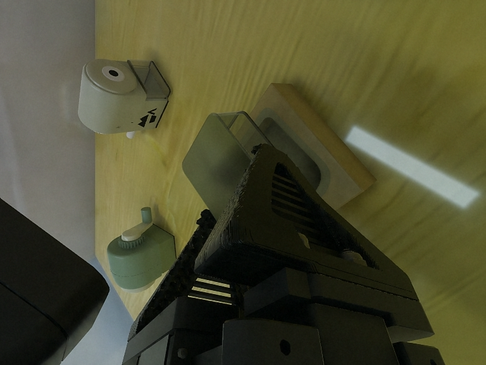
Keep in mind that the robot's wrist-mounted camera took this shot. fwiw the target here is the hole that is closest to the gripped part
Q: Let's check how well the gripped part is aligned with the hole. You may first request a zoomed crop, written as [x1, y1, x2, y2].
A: [150, 50, 370, 270]
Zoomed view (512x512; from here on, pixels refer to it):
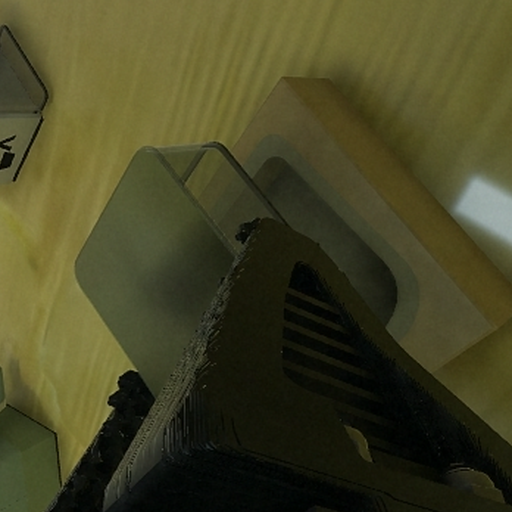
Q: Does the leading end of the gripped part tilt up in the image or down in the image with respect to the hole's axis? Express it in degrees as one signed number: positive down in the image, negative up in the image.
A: -1
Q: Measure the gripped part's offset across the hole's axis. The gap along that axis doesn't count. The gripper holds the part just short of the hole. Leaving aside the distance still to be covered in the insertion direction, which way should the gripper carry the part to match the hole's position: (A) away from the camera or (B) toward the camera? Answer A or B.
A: A
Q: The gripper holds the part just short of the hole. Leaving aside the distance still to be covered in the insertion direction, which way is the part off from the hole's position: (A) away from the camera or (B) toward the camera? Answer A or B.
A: B
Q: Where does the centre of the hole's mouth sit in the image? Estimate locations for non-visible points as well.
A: (288, 277)
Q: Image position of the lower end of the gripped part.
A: (232, 283)
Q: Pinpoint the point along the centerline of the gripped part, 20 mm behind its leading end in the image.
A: (180, 302)
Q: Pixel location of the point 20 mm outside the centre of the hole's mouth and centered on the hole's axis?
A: (248, 292)
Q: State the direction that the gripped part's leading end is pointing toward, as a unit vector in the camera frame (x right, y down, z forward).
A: [0.64, -0.26, 0.72]
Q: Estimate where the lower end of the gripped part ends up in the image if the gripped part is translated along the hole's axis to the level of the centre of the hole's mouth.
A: (301, 259)
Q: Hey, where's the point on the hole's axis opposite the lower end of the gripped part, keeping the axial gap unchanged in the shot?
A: (220, 303)
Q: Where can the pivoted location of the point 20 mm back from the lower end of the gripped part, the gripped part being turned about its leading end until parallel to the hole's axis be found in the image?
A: (178, 301)
